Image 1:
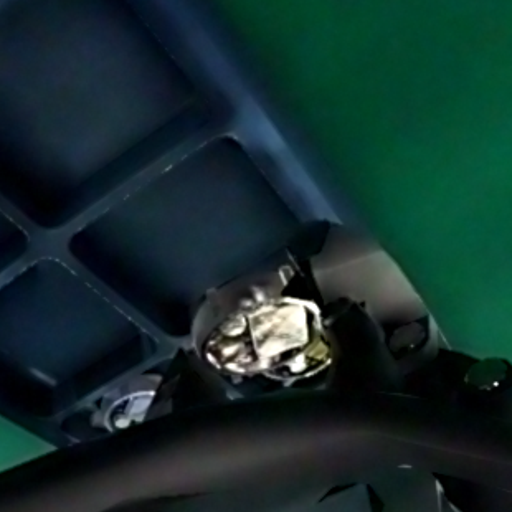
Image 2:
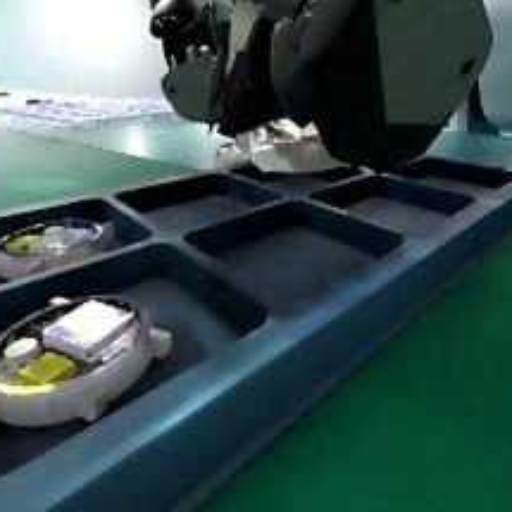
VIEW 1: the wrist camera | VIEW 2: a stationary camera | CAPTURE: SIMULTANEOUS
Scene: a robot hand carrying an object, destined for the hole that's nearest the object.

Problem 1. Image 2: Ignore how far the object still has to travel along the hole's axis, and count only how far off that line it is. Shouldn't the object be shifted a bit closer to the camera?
No

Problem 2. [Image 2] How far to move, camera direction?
9.5 mm away from the camera.

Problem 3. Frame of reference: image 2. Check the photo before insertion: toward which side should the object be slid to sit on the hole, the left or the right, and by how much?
The left, 5.1 mm

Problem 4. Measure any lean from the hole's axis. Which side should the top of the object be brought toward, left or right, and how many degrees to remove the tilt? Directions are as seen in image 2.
Right, 7°

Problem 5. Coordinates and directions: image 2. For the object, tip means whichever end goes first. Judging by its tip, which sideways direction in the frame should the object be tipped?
Left

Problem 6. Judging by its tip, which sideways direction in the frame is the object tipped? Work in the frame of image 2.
Right

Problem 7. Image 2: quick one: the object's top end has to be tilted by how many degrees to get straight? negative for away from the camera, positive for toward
-6°
